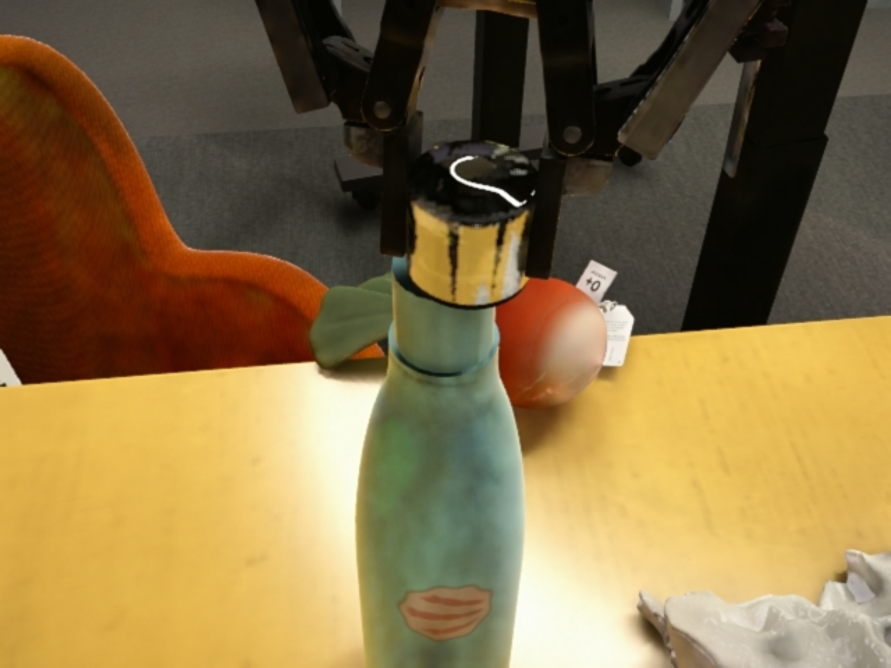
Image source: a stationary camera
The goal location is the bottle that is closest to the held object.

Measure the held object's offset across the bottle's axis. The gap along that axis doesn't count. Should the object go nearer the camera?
No
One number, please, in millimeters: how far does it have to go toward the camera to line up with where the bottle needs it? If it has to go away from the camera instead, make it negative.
-4.2 mm
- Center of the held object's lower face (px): (468, 267)
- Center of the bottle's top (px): (444, 264)
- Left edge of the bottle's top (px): (391, 262)
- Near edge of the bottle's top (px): (443, 301)
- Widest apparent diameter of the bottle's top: 106 px
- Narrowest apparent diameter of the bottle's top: 71 px
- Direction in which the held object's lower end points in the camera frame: [-0.02, 0.70, 0.71]
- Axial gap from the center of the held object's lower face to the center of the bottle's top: 2.7 mm
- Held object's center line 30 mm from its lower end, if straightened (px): (472, 187)
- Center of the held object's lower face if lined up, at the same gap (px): (444, 257)
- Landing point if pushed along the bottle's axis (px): (468, 274)
